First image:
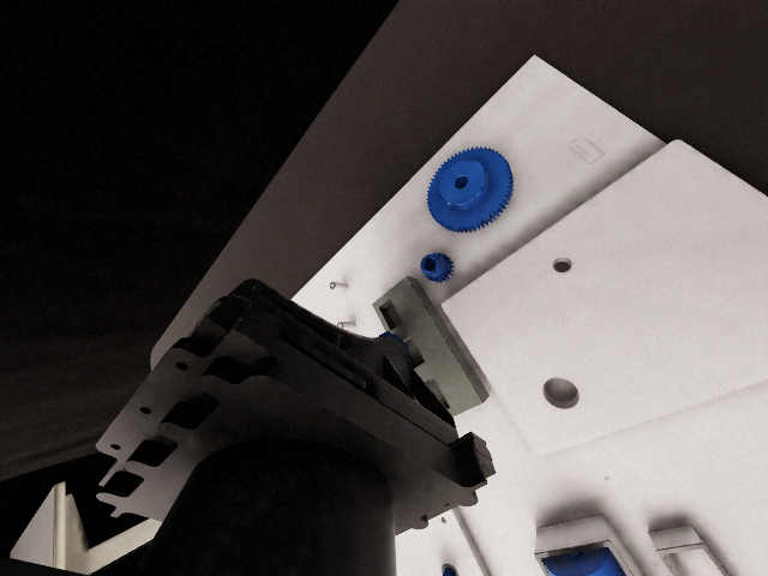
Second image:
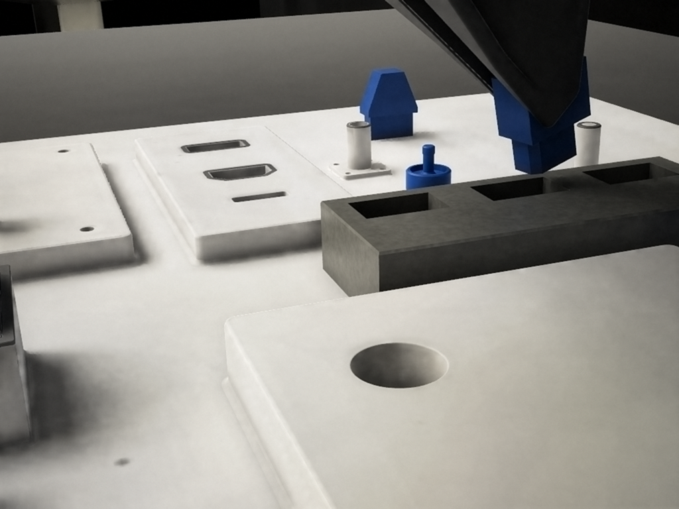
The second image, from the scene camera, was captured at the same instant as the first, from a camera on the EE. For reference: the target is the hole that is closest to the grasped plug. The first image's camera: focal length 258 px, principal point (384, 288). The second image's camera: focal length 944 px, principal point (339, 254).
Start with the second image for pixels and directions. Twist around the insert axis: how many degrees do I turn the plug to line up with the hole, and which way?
14°, clockwise
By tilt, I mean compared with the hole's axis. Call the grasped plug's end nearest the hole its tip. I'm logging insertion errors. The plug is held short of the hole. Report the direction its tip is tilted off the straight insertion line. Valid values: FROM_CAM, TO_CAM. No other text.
FROM_CAM
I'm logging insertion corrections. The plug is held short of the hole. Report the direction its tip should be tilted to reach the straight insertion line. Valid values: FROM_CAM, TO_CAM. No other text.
TO_CAM
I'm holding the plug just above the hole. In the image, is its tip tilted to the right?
Yes
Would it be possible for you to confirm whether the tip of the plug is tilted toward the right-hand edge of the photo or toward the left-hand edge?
It is tilted toward the right-hand edge.
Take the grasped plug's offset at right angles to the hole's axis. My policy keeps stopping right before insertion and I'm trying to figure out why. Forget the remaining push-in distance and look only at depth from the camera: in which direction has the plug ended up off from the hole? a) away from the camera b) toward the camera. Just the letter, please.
a
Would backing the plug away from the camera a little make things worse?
Yes
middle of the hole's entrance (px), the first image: (410, 352)
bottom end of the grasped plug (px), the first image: (398, 343)
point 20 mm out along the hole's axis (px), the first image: (397, 355)
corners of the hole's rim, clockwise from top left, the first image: (397, 343), (410, 335), (424, 361), (411, 370)
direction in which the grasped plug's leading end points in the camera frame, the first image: [0.39, -0.03, 0.92]
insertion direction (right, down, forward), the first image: [0.55, 0.10, 0.83]
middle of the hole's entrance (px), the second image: (519, 188)
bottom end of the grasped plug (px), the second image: (548, 160)
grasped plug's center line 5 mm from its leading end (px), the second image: (546, 143)
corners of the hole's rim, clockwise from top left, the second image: (469, 186), (543, 176), (570, 190), (493, 201)
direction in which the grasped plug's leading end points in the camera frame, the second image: [0.20, 0.85, 0.48]
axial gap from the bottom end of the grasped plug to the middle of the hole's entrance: 5.7 mm
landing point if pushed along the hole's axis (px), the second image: (547, 181)
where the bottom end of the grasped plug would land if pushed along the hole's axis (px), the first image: (402, 342)
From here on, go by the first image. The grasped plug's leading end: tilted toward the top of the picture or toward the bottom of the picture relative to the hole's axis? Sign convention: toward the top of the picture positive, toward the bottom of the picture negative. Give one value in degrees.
10
